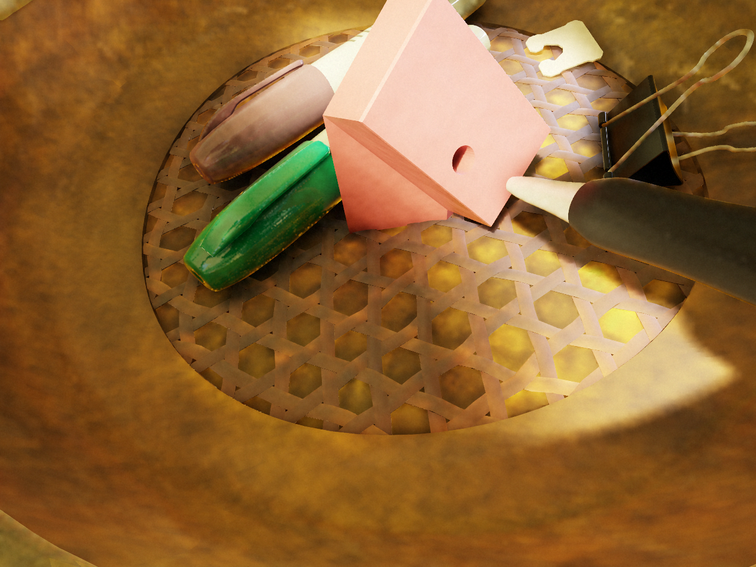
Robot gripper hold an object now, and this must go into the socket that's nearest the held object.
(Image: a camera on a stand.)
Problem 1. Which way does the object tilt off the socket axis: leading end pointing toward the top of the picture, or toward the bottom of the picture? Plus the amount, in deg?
Up, 1.1 deg
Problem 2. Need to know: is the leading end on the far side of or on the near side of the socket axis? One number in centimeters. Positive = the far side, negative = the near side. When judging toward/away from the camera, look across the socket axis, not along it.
-0.39
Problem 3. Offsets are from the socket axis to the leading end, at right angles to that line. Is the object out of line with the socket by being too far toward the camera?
Yes
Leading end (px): (510, 184)
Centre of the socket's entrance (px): (463, 160)
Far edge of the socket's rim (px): (474, 162)
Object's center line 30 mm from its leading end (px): (665, 229)
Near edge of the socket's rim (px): (452, 157)
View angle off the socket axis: 40.9 deg
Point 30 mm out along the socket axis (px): (572, 185)
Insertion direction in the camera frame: [-0.48, -0.38, 0.79]
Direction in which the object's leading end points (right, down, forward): [-0.46, -0.39, 0.80]
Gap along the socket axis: 1.97 cm
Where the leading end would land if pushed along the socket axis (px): (448, 167)
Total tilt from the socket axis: 1.9 deg
